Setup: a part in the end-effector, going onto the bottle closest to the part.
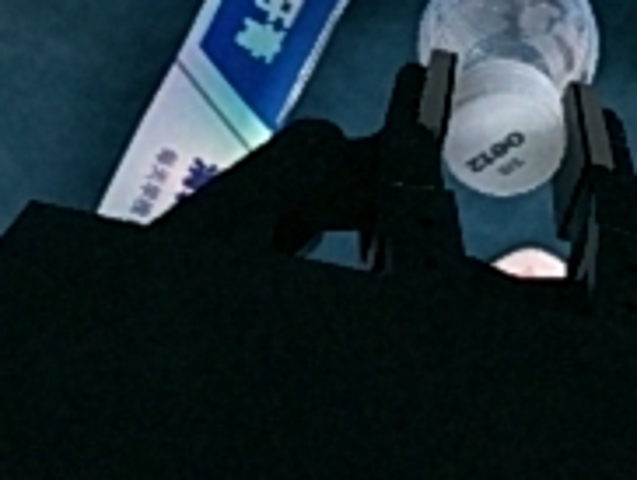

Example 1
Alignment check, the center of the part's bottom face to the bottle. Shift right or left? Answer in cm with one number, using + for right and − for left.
0.0

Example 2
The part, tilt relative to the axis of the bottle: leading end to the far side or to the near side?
Near side

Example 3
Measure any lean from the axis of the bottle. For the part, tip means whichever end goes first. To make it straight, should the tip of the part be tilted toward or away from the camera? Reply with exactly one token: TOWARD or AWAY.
AWAY
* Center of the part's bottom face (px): (502, 109)
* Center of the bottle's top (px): (504, 96)
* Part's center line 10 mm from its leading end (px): (502, 131)

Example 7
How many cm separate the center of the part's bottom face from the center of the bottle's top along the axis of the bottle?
Unclear at this size: roughly 0 to 2.2 cm. A closer look would help.
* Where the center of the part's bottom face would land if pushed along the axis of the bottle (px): (503, 97)
